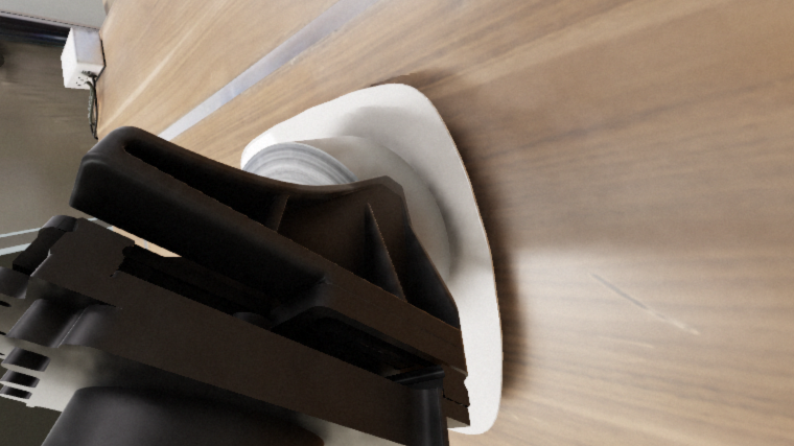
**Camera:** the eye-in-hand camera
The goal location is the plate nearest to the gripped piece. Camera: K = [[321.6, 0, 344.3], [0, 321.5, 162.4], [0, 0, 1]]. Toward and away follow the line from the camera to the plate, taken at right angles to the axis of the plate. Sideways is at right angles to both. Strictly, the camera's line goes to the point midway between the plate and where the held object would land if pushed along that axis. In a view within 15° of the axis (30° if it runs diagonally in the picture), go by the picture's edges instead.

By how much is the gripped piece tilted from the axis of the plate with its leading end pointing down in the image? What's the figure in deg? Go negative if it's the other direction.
-3

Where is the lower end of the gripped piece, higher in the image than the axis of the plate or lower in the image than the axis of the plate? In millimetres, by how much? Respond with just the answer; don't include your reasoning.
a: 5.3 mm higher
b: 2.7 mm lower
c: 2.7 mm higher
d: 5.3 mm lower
a

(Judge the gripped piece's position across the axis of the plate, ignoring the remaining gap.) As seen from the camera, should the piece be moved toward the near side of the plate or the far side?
far

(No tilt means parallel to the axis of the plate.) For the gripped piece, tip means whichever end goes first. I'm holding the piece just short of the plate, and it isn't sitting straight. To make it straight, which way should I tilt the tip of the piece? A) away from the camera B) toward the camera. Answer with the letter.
B

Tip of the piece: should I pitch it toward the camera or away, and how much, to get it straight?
Toward, 2°
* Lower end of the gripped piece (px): [351, 236]
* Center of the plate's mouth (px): [338, 250]
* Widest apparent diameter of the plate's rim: 304 px
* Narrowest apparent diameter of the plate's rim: 210 px
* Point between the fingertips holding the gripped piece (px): [368, 198]
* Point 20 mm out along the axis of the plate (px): [318, 258]
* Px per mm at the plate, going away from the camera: 0.9
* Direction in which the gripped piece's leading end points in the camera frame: [0.61, -0.13, 0.78]
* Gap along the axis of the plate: 4.8 mm
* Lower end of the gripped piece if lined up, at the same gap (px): [333, 252]
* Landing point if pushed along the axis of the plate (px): [355, 234]
